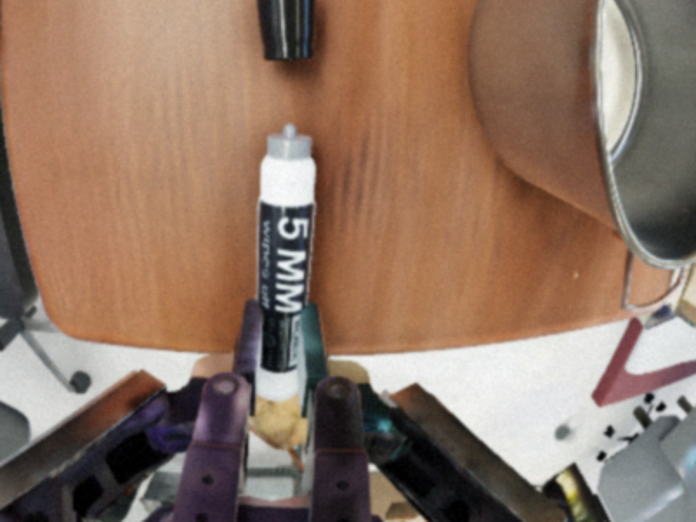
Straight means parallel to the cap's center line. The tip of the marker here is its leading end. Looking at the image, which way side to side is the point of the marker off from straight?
Right
